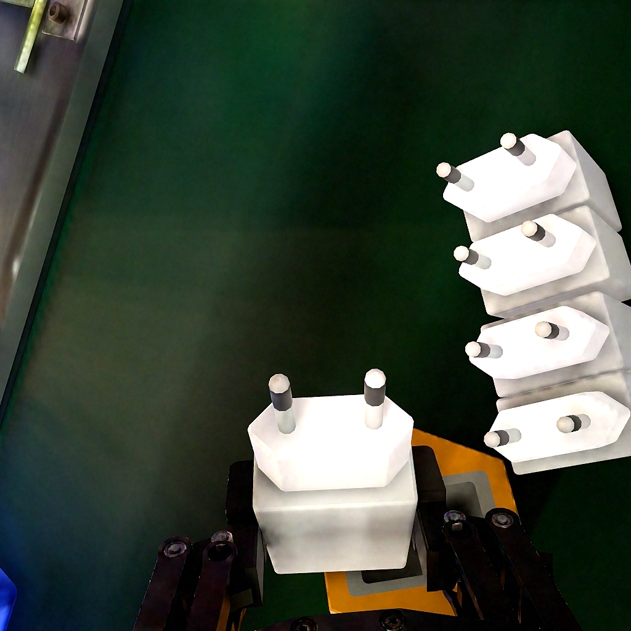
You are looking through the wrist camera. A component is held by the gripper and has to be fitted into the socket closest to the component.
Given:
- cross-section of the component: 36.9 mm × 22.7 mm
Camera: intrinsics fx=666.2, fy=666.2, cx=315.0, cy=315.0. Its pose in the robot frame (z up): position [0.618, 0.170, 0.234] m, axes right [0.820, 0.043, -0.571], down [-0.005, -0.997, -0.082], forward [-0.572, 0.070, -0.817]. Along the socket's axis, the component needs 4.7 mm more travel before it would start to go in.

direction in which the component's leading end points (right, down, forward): [0.05, 0.60, 0.80]
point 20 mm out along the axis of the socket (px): (426, 516)
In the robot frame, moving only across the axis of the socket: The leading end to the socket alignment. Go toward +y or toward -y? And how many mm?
+y, 2.3 mm
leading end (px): (338, 531)
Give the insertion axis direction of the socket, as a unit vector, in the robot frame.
[-0.46, -0.41, -0.79]
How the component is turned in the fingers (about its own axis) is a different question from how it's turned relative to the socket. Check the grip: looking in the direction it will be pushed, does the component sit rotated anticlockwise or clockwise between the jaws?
It sits rotated clockwise between the jaws.
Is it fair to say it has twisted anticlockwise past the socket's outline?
No
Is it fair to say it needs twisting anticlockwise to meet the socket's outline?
Yes
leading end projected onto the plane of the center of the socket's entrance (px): (338, 534)
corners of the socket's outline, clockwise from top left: (349, 500), (473, 480), (495, 563), (363, 584)
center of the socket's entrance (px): (420, 531)
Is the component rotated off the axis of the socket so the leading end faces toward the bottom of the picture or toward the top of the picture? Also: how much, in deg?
down, 8.3 degrees
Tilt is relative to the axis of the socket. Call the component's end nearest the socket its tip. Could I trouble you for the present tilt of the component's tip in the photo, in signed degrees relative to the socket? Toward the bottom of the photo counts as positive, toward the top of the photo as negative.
+8.3°
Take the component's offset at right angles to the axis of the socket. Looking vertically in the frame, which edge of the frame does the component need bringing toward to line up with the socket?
The top edge
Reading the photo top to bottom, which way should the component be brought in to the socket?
Toward the top
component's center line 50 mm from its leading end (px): (332, 457)
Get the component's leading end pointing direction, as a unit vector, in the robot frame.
[-0.42, -0.54, -0.73]
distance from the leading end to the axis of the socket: 24.0 mm
